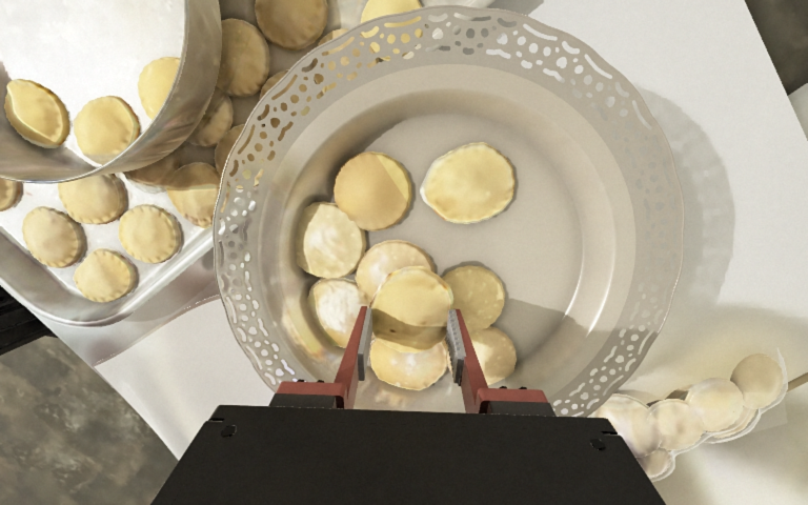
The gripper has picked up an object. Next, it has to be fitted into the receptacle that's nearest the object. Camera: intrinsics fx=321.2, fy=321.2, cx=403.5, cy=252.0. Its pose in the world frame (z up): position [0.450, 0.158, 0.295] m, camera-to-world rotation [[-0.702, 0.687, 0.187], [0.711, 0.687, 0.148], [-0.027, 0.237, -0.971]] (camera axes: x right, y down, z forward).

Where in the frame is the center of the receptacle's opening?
(463, 263)

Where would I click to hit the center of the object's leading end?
(411, 310)

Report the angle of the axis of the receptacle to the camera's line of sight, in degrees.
18.0 deg

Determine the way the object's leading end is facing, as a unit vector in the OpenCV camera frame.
[0.01, -0.33, 0.94]

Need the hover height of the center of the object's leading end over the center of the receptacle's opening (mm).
9.8 mm

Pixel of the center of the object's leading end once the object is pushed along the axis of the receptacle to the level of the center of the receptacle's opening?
(411, 304)

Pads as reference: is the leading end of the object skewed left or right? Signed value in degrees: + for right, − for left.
0.1

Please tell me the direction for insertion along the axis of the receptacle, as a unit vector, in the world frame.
[0.00, 0.00, -1.00]

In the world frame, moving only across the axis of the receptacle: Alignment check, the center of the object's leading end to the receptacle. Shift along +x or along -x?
-x

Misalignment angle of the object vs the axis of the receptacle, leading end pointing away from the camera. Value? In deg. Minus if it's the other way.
-5.5

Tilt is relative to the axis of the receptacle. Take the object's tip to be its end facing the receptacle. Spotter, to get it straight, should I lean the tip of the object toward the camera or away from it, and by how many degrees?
Away from the camera, 5.5°

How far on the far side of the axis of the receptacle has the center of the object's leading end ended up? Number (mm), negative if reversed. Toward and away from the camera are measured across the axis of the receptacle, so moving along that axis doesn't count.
20.0

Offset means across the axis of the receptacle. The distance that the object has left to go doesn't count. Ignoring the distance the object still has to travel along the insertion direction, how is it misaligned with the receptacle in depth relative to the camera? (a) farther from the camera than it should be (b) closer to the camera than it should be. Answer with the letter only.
a

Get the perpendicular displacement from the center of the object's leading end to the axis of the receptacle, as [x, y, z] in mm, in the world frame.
[-42.8, 3.3, 0.0]

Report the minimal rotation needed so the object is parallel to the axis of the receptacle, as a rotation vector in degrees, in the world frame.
[4, -3, 0]

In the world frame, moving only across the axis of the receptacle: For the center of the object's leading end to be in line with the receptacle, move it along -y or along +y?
+y
